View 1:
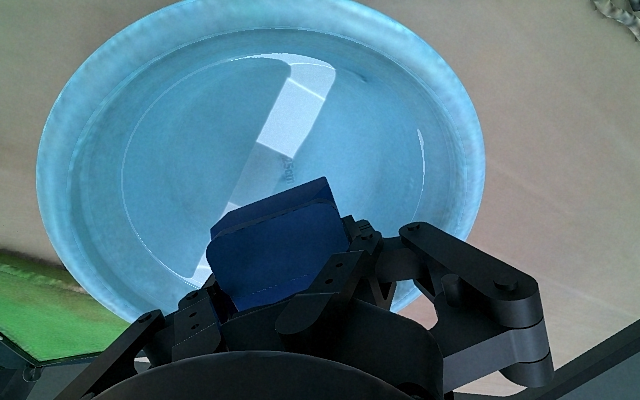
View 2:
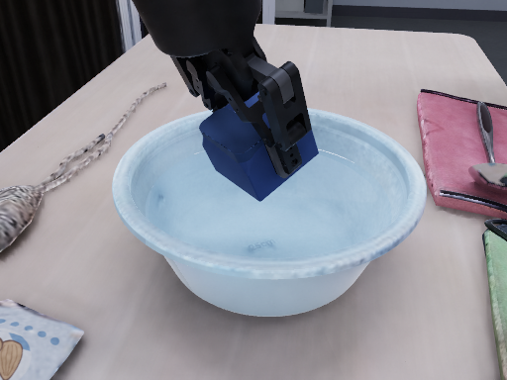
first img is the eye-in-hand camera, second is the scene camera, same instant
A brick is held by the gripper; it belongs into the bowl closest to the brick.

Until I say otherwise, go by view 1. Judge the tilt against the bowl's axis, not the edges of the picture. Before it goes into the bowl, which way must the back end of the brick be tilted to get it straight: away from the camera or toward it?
The back end must be tilted 22° away from the camera.

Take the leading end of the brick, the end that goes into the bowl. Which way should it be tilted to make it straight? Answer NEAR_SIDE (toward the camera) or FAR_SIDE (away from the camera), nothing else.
NEAR_SIDE

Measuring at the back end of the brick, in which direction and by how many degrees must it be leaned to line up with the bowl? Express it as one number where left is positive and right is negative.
-6°

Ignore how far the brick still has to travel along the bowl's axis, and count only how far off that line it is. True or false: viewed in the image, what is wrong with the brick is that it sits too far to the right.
True

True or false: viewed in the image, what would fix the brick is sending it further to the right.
False

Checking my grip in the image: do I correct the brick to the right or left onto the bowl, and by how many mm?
Left, 2.1 mm

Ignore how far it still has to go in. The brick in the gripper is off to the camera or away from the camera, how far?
To the camera, 1.7 mm.

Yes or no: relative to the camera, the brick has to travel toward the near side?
No

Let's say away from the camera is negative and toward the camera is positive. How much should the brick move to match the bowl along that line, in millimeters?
-1.7 mm
